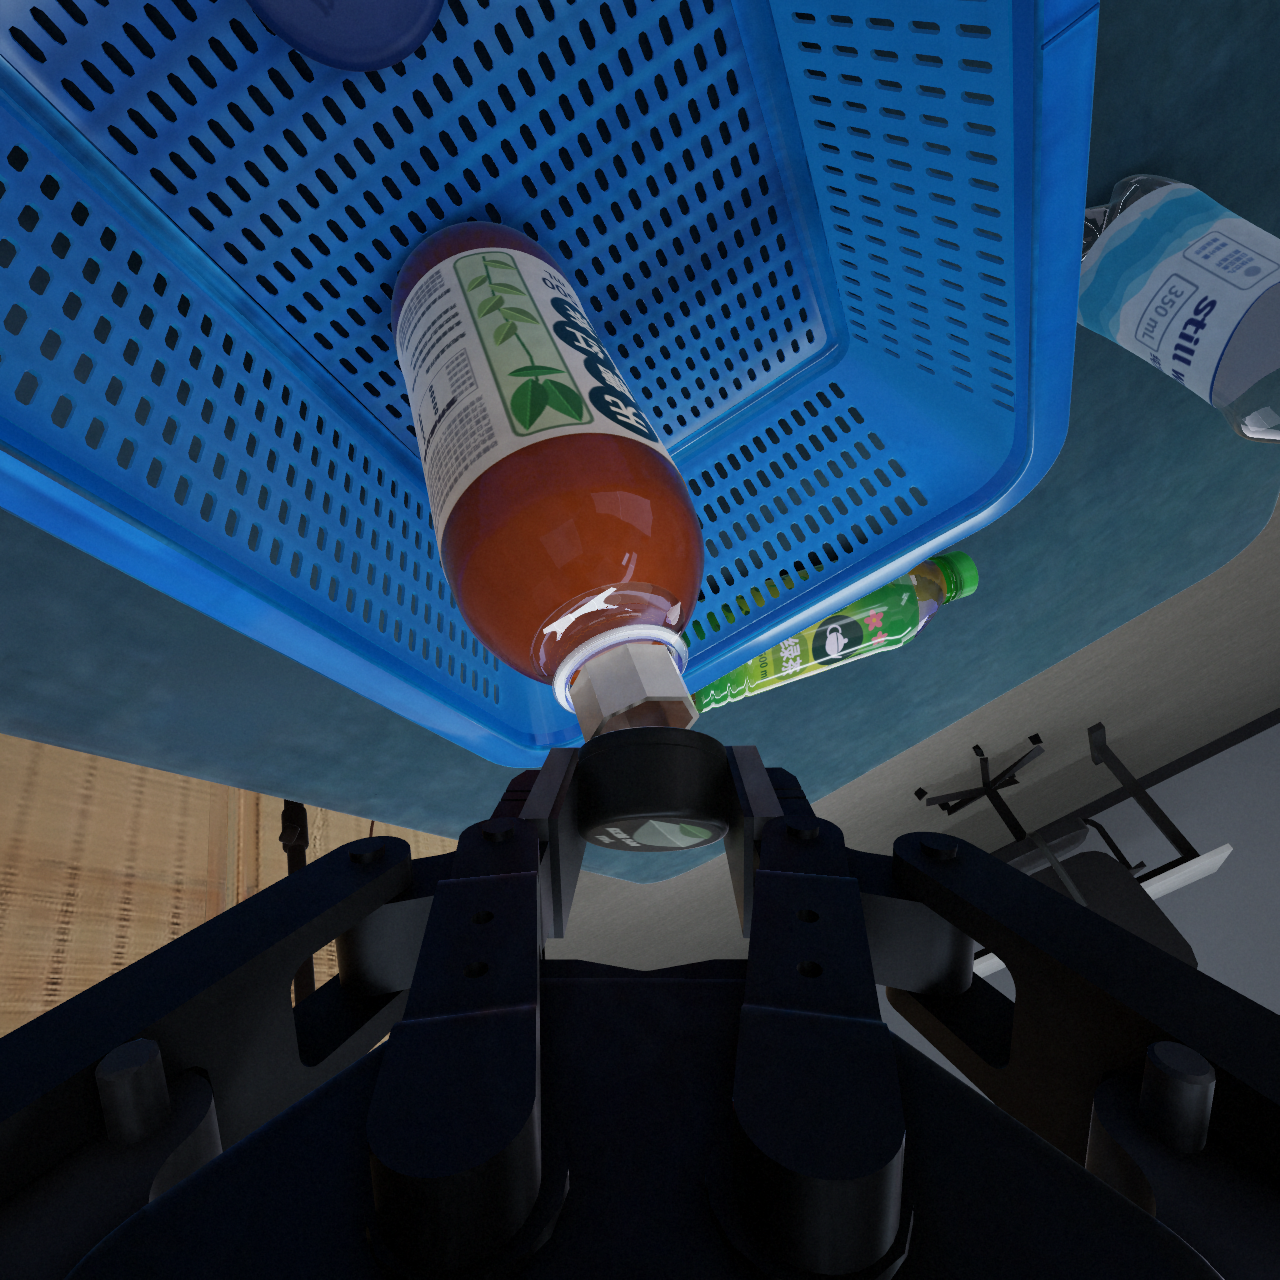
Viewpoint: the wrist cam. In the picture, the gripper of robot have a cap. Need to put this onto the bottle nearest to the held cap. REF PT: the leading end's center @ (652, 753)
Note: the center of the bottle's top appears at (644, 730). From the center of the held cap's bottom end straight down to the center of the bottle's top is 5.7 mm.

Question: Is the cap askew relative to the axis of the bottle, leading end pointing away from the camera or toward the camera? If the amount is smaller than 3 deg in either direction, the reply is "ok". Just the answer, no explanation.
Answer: toward

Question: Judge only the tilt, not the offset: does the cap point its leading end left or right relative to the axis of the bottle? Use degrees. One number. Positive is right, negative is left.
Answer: +19

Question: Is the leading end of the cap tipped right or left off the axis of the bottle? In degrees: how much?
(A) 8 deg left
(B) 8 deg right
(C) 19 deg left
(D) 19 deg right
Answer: D

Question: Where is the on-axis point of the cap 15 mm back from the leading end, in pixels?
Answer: (653, 826)

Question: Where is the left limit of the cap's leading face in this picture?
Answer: (579, 757)

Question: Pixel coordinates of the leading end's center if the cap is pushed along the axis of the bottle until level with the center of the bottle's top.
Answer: (643, 731)

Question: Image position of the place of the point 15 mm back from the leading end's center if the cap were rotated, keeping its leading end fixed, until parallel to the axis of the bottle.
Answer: (677, 818)

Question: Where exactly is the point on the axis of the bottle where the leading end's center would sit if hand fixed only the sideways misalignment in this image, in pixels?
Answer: (653, 753)
